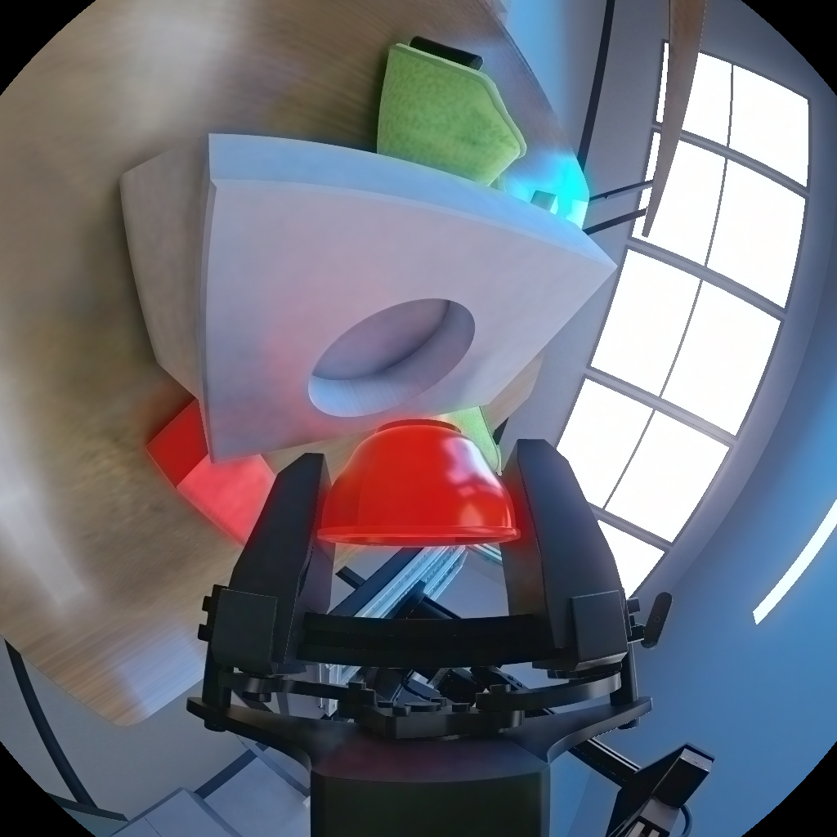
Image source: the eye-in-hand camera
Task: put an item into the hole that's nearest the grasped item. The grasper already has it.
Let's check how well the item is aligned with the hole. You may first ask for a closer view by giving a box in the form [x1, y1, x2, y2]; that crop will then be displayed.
[180, 190, 580, 590]
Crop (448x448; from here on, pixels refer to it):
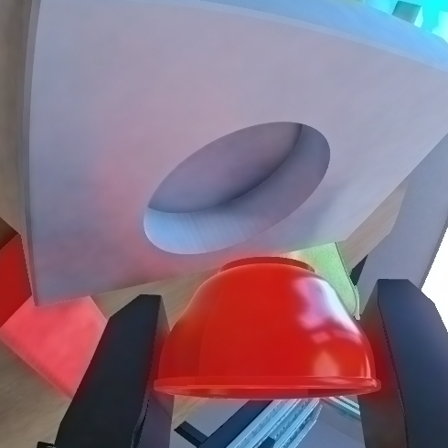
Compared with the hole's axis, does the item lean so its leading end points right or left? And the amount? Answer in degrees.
25° right
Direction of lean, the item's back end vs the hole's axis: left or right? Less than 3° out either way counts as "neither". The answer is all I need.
Left
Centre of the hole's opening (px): (241, 197)
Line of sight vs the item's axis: 70°
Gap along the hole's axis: 9.7 mm
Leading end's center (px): (266, 274)
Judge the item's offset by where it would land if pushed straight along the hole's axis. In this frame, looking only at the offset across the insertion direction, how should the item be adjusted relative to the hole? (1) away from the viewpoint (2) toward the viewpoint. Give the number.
2
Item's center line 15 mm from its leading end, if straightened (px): (296, 333)
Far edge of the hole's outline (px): (259, 234)
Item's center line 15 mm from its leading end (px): (266, 340)
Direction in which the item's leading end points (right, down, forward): [0.00, -0.92, 0.38]
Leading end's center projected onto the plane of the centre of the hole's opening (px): (248, 239)
